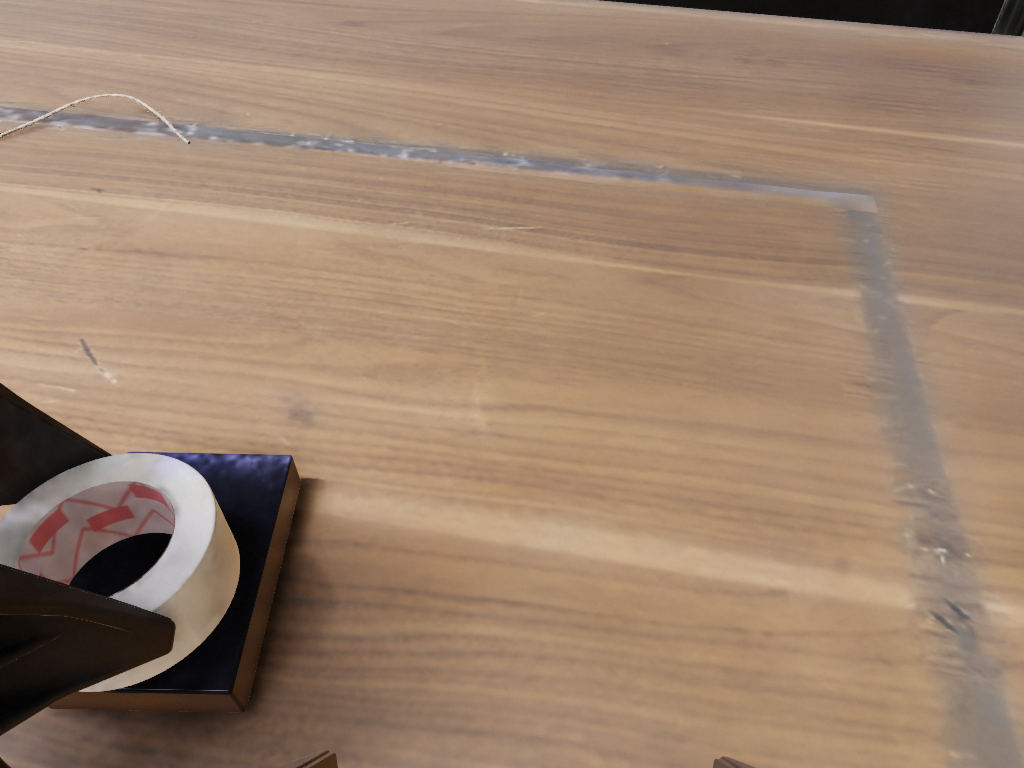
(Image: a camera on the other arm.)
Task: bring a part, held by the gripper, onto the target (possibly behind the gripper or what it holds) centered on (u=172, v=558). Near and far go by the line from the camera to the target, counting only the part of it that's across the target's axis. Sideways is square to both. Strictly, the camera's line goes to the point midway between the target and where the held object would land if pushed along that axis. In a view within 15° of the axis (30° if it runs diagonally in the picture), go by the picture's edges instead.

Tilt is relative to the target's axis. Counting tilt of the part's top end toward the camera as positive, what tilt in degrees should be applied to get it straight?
4°
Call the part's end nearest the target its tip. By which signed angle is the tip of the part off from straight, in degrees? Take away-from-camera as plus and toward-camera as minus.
-4°
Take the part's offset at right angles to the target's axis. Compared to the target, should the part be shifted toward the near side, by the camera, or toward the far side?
Toward the far side, 12.9 mm.
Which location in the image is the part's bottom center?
(133, 588)
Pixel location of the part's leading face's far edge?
(89, 527)
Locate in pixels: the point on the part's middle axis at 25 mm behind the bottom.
(102, 544)
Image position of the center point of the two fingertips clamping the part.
(144, 545)
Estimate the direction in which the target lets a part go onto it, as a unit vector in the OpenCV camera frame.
[-0.01, 0.66, 0.75]
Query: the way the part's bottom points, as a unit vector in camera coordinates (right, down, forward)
[0.01, 0.72, 0.70]
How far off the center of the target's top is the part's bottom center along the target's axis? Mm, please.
16.5 mm
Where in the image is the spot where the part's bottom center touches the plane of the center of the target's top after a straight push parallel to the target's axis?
(151, 610)
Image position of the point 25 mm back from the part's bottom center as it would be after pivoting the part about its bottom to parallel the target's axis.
(102, 550)
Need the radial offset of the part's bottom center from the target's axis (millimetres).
19.6 mm
